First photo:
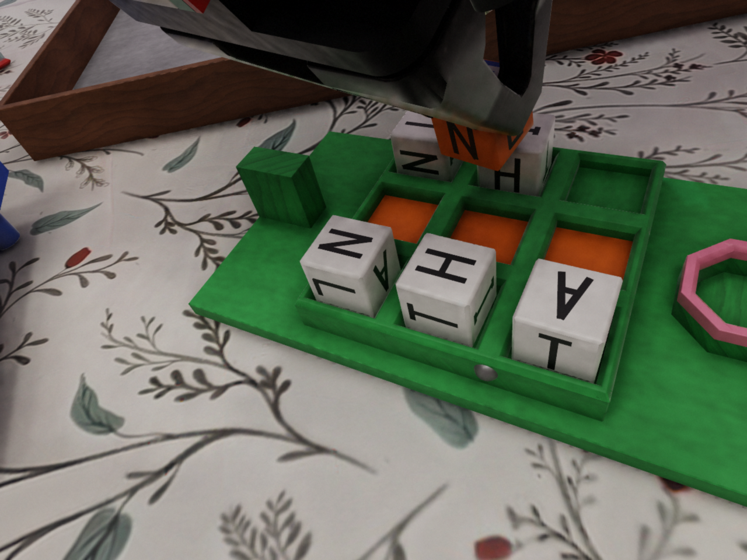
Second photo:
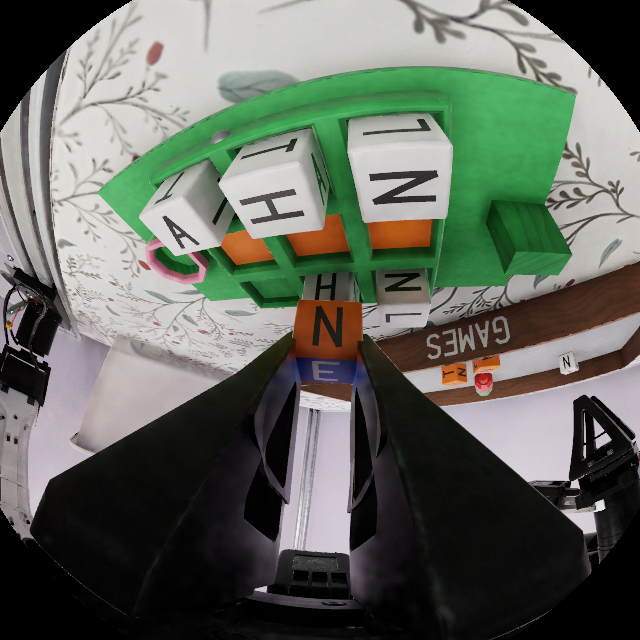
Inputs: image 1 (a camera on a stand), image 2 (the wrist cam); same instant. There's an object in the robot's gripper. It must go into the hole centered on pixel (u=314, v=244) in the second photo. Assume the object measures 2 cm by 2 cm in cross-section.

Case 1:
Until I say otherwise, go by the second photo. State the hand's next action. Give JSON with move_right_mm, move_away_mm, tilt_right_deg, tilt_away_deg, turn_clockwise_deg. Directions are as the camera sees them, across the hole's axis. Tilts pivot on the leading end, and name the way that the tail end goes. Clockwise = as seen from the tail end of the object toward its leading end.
{"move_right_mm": -8.0, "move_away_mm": -11.6, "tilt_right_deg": -1, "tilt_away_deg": 9, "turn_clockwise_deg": -13}
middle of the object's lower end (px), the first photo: (486, 140)
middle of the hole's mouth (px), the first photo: (485, 227)
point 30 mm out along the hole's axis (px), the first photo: (483, 146)
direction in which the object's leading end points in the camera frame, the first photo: [0.30, 0.53, 0.79]
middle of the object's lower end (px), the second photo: (329, 317)
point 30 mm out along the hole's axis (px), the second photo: (303, 323)
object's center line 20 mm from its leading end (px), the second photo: (326, 371)
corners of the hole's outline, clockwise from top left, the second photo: (270, 225), (341, 214), (353, 262), (294, 267)
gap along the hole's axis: 21 mm
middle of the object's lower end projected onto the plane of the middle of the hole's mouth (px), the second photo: (334, 267)
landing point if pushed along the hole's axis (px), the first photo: (487, 196)
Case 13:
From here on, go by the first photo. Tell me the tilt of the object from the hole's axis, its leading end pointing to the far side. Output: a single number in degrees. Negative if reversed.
+7
